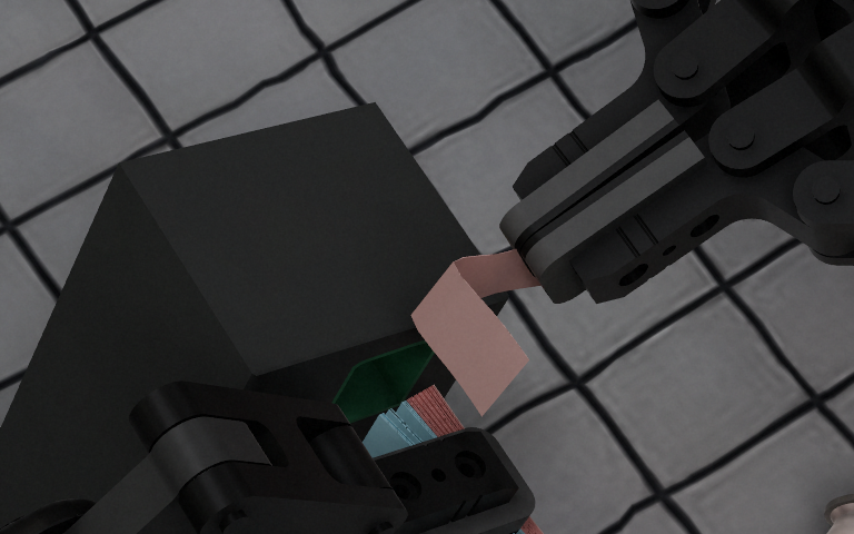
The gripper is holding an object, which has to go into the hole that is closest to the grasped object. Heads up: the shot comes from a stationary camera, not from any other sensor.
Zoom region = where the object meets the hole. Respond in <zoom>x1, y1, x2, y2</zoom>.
<zoom>280, 290, 510, 520</zoom>
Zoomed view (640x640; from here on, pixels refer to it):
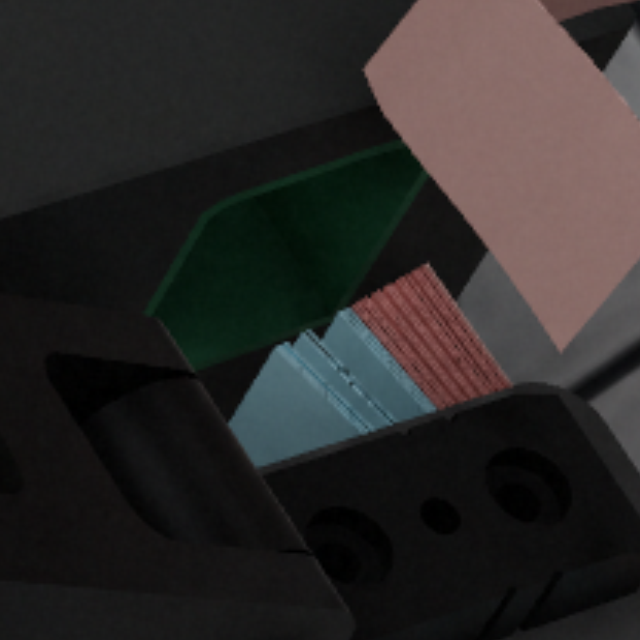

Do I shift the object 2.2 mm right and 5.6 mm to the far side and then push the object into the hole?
Not yet. Tilt the object's back end 9° left and 7° to the near side, pivoting on its leading end. Then make that move, and slide it straight in.
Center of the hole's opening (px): (273, 266)
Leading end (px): (306, 369)
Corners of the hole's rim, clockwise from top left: (217, 204), (446, 133), (326, 324), (102, 398)
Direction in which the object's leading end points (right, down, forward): [-0.66, -0.70, 0.27]
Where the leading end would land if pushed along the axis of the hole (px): (233, 258)
